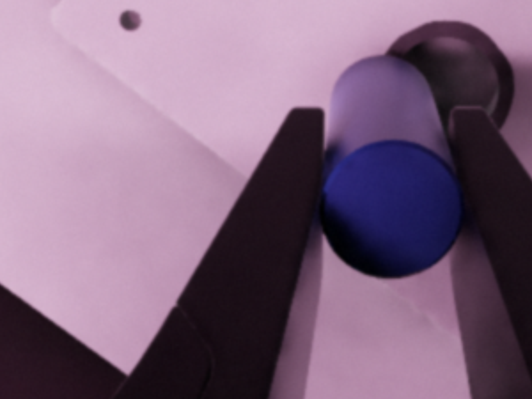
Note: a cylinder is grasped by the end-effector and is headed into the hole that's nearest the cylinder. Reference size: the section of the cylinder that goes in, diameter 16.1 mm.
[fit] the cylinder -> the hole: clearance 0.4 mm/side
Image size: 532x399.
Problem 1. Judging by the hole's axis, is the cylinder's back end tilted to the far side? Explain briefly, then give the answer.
If it were straight, the cylinder would be seen about 20° from end-on
It's seen about 13° from end-on
Its back end leans 20 - 13 = 7° to the near side, so its leading end points to the far side
=> No
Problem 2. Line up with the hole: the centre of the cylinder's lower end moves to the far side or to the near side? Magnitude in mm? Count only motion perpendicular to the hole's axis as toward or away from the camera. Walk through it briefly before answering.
Leading end at (381, 104), hole at (444, 89)
Gap along the axis ≈ 1.6 mm
Pushed straight in, it lands at (382, 101)
Its miss has a component of 23.9 px to the far side
Scale that way ≈ 6.01 px/mm
Offset = 23.9 / 6.01 = 4.0 mm
=> 4.0 mm to the near side
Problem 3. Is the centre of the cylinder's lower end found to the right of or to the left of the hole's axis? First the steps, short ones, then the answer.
Leading end at (381, 104), hole at (444, 89)
Gap along the axis ≈ 1.6 mm
Pushed straight in, it lands at (382, 101)
Its miss has a component of 58.8 px left
Scale that way ≈ 6.34 px/mm
Offset = 58.8 / 6.34 = 9.3 mm
=> Left
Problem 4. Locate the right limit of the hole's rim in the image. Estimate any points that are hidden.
(498, 100)
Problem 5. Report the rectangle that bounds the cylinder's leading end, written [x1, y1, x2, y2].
[329, 54, 432, 154]
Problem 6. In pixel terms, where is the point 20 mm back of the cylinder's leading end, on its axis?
(384, 138)
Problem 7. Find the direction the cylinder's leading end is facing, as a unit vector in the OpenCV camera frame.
[-0.10, -0.15, 0.98]
